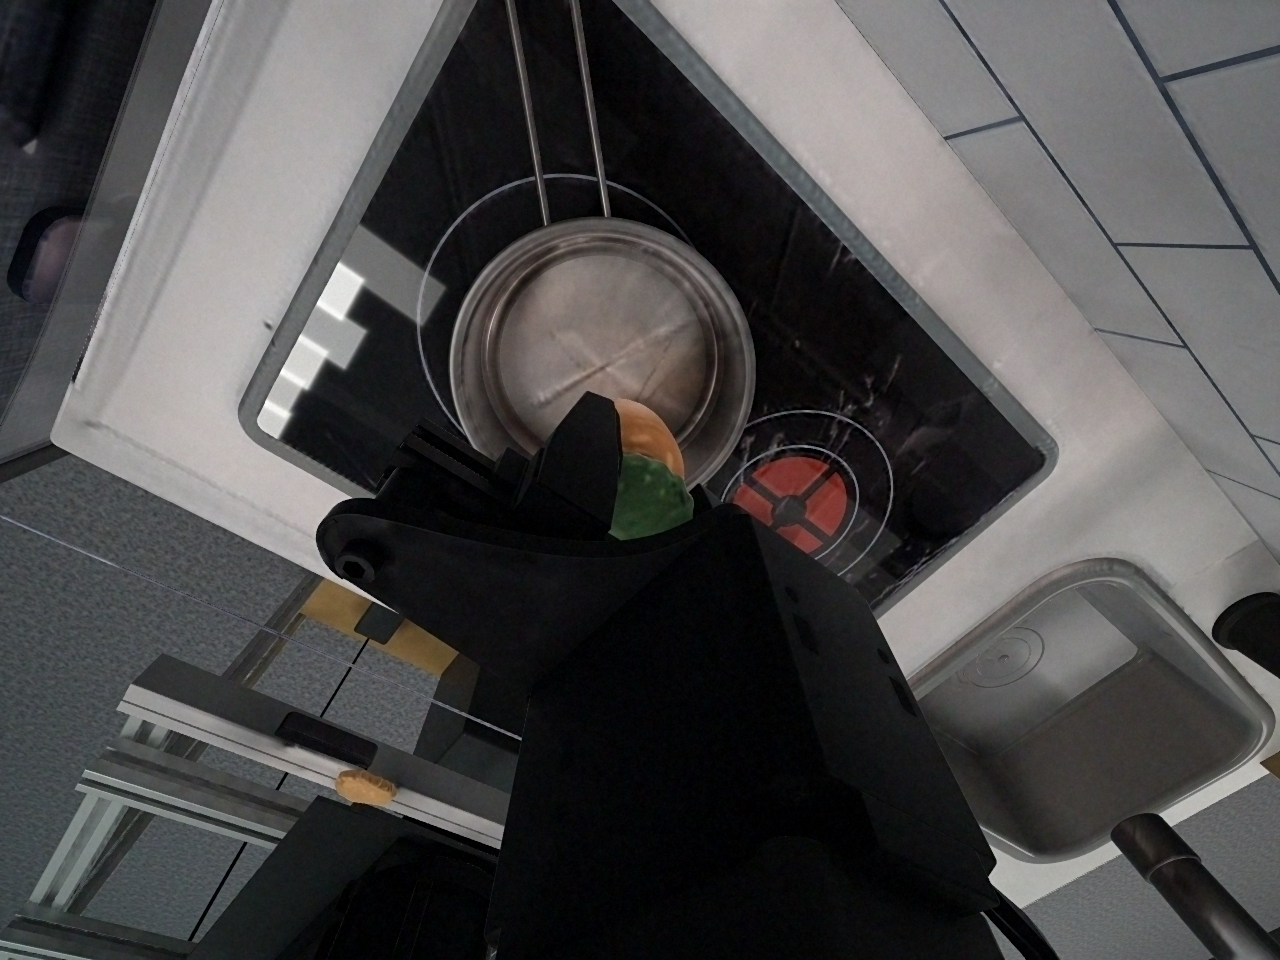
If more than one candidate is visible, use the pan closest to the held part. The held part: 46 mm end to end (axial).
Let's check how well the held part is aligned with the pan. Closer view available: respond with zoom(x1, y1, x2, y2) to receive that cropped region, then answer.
zoom(380, 180, 930, 730)
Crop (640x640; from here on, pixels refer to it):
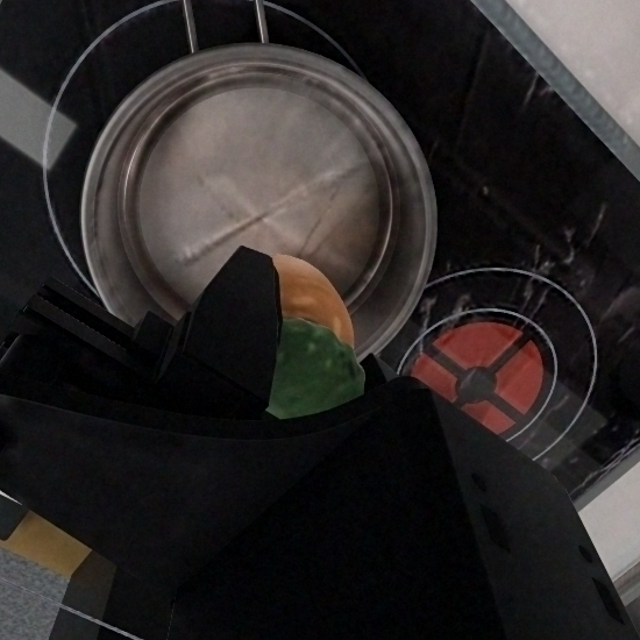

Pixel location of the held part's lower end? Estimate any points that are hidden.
(274, 323)

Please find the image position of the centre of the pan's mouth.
(259, 242)

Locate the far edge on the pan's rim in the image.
(266, 386)

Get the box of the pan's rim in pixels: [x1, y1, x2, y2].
[91, 61, 422, 384]

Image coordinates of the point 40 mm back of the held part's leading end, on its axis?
(292, 393)

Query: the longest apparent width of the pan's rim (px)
334 px

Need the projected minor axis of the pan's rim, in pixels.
322 px

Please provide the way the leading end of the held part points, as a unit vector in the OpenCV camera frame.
[-0.13, -0.40, 0.91]

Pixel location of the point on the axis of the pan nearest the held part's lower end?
(260, 258)

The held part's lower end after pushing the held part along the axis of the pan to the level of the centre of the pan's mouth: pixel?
(272, 303)

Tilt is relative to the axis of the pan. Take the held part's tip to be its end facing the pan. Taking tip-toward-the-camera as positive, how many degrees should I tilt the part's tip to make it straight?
2 degrees

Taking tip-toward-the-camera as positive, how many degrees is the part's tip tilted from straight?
-2 degrees

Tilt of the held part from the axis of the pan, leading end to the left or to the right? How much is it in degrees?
left, 4°

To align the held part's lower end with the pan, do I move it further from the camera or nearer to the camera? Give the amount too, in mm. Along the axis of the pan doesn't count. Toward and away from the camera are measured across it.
nearer, 17.9 mm

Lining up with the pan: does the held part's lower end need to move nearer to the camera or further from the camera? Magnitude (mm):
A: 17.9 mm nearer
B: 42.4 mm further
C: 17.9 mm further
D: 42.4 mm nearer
A
